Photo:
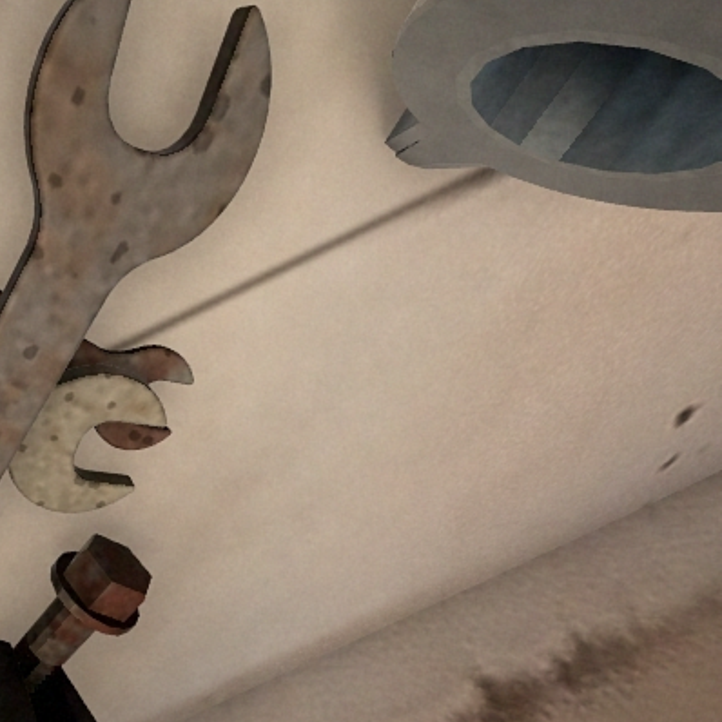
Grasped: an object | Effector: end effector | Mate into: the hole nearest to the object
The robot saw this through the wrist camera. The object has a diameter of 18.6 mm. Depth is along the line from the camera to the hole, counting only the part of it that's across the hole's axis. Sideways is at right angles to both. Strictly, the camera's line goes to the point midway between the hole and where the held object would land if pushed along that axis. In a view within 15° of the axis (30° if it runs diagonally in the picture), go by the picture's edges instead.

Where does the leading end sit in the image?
(120, 562)
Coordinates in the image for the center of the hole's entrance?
(593, 115)
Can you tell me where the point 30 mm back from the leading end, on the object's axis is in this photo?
(34, 659)
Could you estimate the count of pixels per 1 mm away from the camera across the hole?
6.6
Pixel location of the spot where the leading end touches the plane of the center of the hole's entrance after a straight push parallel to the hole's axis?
(415, 104)
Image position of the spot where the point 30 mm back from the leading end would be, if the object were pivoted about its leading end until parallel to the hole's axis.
(49, 673)
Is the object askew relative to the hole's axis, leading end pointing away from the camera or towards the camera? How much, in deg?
0°
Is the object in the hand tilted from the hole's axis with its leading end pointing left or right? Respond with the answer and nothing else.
right
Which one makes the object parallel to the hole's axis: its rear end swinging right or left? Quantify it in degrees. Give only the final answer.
right, 8°
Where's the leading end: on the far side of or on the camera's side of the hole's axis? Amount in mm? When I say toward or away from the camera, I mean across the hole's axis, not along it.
far side, 9.4 mm
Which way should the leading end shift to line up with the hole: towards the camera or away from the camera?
towards
